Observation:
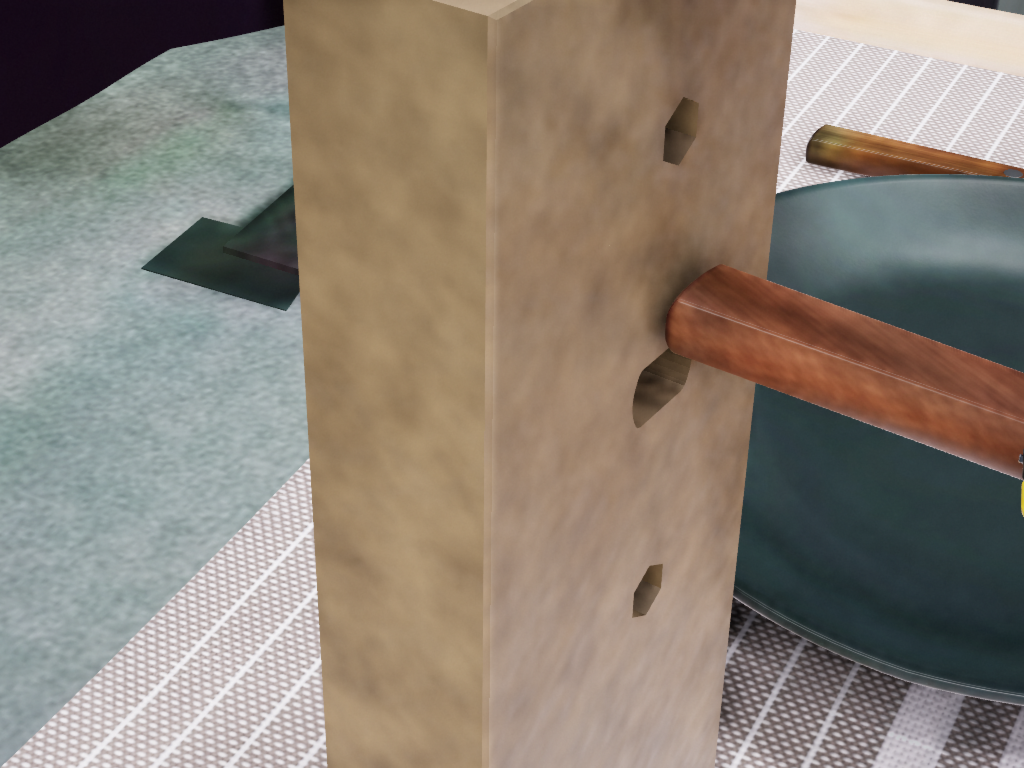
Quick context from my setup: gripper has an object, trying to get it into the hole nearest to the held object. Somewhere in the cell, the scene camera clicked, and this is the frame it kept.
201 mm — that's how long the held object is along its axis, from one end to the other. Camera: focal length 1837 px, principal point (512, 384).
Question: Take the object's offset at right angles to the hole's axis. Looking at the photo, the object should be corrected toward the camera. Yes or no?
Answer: No
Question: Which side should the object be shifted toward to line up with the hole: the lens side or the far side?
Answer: the far side
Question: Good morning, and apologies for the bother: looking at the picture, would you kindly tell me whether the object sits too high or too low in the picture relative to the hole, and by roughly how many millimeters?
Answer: Too high, by 11.9 mm
